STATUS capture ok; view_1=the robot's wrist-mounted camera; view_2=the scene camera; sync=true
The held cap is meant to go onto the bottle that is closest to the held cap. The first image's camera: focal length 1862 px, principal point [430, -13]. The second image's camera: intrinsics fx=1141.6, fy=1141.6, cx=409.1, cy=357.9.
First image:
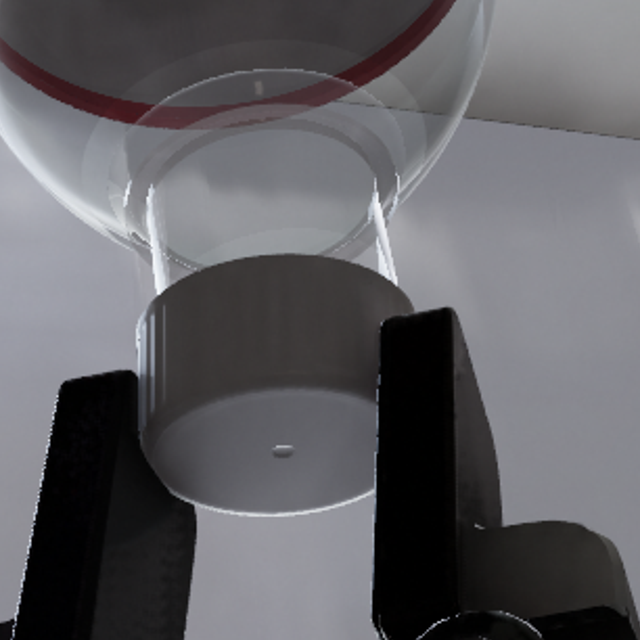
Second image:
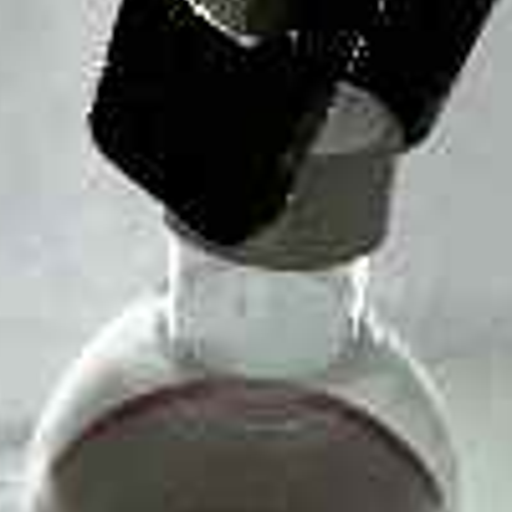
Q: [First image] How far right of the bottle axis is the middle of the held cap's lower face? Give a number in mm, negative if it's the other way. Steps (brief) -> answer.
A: Leading end at [277, 334], bottle at [264, 209]
Gap along the axis ≈ 15.6 mm
Pushed straight on, it lands at [258, 214]
Its miss has a component of 5.8 px left
Scale that way ≈ 9.66 px/mm
Offset = 5.8 / 9.66 = 0.6 mm
Answer: -0.6

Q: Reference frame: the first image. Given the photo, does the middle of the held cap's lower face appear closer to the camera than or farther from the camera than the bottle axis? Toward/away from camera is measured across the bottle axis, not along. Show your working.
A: The first image: leading end at [277, 334], bottle at [264, 209]
The second image: leading end at [274, 210], bottle at [264, 313]
Let g be the gap along the axis, d the offset away from the first image's camera, and s the offset to the right in the first image
s ≈ -0.6 mm
In the first image it looks 12.3 mm out along the axis: 0.76 g + 0.65 d = 12.3
In the second image it looks 0.0 mm across the axis (right is positive): -0.72 d - 0.7 s = 0.0
Solving: g = 15.7 mm, d = 0.6 mm
Answer: Farther

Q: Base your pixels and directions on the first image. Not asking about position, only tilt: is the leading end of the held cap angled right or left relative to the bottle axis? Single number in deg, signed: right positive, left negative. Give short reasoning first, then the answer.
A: Leading end at [277, 334]
10 mm back along its center line: [281, 425]
If it were straight, that would be at [290, 419]
The difference has a component of 9.7 px left
At about 10.66 px/mm, that's 9.7 / 10.66 = 0.9 mm
Its tail end leans asin(0.9 / 10) = 5° that way, so its leading end points right
Answer: 5

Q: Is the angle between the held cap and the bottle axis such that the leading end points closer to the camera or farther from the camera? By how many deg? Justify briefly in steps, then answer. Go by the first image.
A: If it were straight, the held cap would be seen about 53° from end-on
It's seen about 58° from end-on
Its tail end leans 58 - 53 = 5° farther from the camera, so its leading end points closer to the camera
Answer: 5 degrees closer
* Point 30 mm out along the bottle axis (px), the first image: [302, 454]
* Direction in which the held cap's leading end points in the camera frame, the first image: [-0.10, -0.73, 0.67]
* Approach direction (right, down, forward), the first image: [-0.18, -0.67, 0.72]
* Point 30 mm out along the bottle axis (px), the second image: [285, 108]
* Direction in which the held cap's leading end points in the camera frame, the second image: [-0.16, 0.81, 0.57]
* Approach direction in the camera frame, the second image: [-0.16, 0.73, 0.66]
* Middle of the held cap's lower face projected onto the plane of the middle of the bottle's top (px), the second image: [264, 309]
